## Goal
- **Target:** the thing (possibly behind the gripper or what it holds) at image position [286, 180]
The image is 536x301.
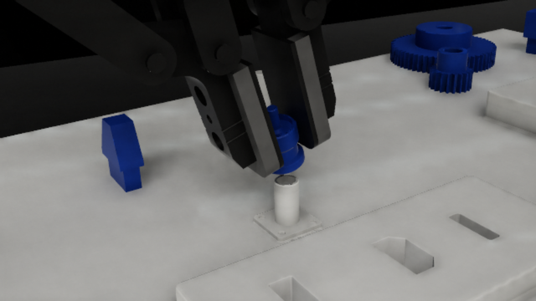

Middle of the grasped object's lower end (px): (283, 160)
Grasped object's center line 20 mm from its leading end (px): (272, 111)
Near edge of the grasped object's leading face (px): (284, 175)
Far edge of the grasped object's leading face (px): (282, 147)
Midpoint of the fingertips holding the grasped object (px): (276, 130)
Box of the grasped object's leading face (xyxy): [262, 147, 304, 175]
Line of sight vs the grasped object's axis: 51°
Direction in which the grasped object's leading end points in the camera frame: [0.19, 0.77, 0.61]
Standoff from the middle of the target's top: 6.1 mm
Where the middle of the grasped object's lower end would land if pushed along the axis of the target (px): (283, 177)
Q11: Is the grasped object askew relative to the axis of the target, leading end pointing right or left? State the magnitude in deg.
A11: Right, 9°
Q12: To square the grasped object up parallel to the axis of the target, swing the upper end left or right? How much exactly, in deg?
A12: Right, 9°
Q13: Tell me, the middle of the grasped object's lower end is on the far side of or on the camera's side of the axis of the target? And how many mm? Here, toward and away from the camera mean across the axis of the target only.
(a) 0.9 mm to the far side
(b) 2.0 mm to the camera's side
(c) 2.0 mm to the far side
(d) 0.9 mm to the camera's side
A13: c
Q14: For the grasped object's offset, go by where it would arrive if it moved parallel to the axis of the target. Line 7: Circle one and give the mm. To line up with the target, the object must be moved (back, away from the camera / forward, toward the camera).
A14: Forward, toward the camera, 2.0 mm
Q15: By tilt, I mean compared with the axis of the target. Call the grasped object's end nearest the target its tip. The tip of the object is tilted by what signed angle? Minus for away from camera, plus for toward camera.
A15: -15°
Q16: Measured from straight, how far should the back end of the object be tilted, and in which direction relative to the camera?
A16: 15°, away from the camera
